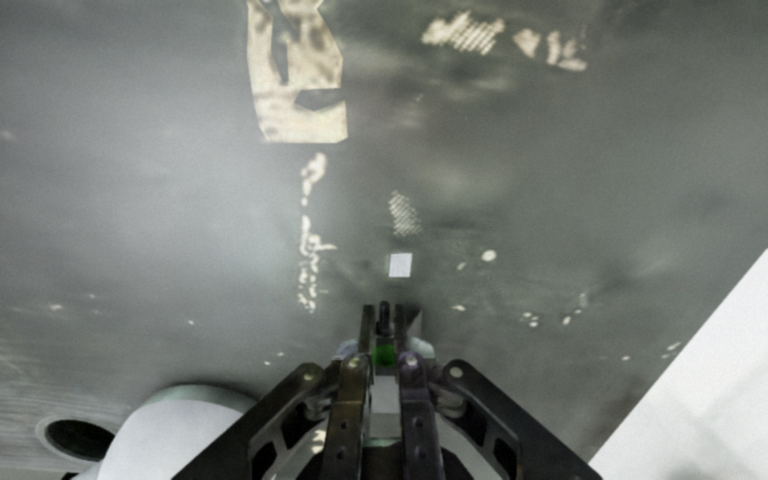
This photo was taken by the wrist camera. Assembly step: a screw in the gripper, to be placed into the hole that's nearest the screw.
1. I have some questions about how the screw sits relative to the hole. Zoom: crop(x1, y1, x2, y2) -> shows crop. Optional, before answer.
crop(320, 280, 420, 380)
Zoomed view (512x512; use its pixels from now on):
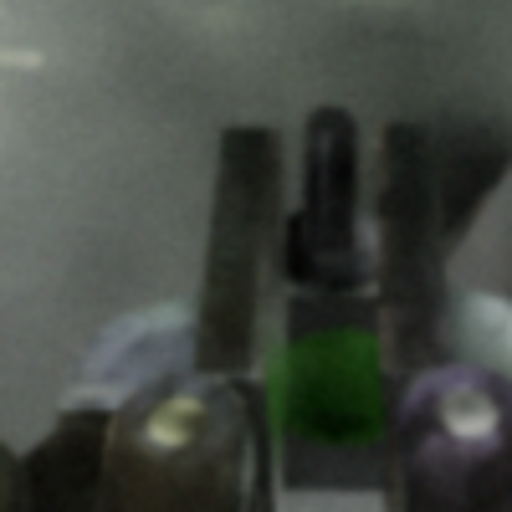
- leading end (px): (327, 274)
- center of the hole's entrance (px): (342, 385)
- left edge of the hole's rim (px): (280, 385)
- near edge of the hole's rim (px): (342, 437)
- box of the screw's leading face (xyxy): [278, 242, 376, 309]
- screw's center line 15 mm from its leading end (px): (329, 167)
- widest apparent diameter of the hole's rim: 123 px
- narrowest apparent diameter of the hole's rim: 98 px
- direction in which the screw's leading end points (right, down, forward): [-0.02, 0.93, 0.37]
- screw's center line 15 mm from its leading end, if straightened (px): (326, 173)
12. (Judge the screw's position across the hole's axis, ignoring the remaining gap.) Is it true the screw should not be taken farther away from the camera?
Yes
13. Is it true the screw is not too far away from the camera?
No
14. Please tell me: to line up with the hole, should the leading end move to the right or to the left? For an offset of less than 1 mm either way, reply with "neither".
right
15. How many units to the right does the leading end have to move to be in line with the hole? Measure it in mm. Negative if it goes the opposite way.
1.6
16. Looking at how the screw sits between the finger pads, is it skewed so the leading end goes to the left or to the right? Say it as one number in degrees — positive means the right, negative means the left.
-2.8
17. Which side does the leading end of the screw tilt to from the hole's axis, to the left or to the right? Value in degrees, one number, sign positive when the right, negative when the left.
-1.4
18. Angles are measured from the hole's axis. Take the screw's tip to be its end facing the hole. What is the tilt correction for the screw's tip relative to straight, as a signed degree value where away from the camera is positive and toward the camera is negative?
+4.1°
